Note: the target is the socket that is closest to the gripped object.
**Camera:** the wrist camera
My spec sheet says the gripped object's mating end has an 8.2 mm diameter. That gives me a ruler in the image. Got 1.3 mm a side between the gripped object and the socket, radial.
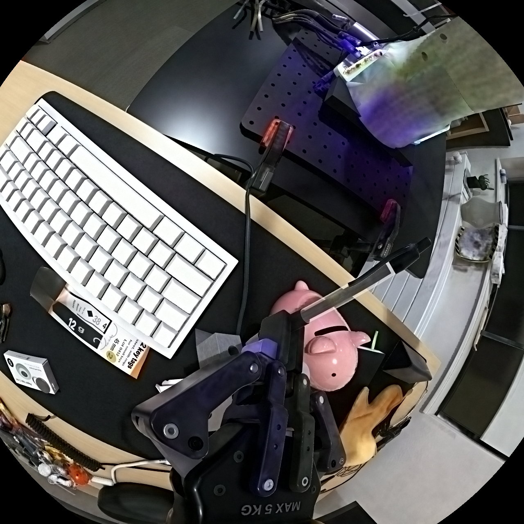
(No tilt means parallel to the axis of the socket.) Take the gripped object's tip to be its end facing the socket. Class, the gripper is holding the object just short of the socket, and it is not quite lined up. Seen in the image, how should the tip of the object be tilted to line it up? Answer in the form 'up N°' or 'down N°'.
down 5°
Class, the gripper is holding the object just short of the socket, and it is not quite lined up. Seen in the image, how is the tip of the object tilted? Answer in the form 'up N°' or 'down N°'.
up 5°
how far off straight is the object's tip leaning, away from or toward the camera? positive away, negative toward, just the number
+2°
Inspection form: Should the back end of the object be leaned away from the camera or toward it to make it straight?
The back end should be leaned 2° away from the camera.
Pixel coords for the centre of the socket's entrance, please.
(233, 351)
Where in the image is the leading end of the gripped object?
(247, 344)
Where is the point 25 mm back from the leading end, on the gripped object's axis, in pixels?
(271, 333)
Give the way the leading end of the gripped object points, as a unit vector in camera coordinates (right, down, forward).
[-0.71, 0.53, 0.47]
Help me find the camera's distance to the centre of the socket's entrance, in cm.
18.0 cm
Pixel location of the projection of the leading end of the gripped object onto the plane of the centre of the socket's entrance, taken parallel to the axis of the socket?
(235, 351)
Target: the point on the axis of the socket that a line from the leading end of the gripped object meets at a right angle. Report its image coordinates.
(245, 344)
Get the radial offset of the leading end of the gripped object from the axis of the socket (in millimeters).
2.4
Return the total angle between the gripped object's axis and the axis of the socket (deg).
5
